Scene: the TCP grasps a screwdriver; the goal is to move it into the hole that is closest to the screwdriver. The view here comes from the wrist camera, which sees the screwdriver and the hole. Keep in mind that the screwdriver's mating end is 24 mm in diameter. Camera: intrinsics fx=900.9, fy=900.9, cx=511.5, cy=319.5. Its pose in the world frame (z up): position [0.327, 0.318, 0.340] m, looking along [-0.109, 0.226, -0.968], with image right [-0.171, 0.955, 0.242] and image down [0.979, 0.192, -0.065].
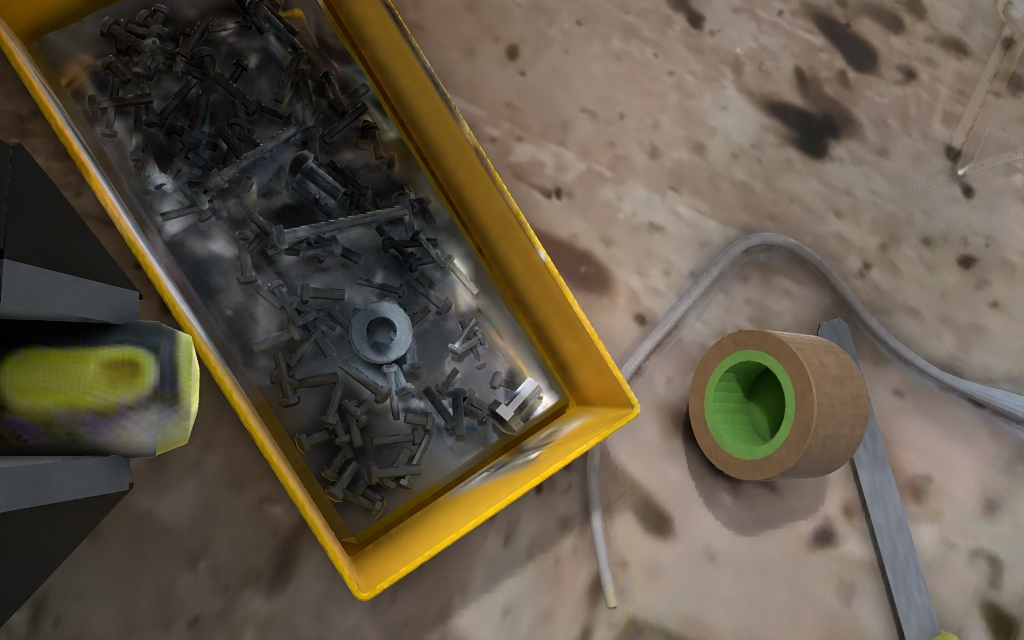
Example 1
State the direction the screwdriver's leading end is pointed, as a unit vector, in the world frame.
[-0.16, 0.98, -0.13]
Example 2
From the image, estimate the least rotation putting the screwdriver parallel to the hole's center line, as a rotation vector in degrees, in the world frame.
[-17, -3, -1]
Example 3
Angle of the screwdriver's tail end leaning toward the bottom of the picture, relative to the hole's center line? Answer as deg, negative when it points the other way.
1
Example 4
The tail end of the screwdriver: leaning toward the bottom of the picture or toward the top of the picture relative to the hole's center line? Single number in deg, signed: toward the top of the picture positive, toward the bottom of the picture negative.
-1
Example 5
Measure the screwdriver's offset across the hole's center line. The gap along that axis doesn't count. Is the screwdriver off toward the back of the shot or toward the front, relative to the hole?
Toward the front
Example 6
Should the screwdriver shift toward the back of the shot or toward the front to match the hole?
Toward the back
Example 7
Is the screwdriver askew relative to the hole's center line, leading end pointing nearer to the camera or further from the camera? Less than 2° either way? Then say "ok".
nearer
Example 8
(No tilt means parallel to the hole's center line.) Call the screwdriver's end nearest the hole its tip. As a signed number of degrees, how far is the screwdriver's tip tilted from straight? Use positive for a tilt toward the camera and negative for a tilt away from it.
+18°
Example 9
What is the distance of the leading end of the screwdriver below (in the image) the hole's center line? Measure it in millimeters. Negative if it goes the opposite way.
0.2
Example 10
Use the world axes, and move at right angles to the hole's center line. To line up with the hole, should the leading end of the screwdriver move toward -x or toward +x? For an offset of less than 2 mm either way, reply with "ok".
ok
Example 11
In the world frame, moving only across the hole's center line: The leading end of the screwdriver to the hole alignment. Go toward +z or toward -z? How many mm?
-z, 3.0 mm
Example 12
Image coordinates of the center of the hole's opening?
(747, 404)
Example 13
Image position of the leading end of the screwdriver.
(198, 389)
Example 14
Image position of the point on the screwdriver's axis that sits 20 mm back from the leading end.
(73, 388)
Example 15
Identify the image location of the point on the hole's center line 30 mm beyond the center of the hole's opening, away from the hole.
(681, 402)
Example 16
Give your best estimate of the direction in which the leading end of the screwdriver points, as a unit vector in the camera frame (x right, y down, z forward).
[0.93, 0.04, 0.37]
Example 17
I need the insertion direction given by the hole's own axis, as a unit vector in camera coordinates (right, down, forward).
[0.77, 0.08, 0.63]
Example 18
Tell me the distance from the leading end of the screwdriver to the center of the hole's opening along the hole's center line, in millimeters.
165.2 mm
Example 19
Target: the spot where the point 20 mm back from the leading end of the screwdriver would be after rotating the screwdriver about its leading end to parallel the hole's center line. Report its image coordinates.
(76, 386)
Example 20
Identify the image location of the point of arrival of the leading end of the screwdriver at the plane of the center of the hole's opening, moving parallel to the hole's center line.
(757, 405)
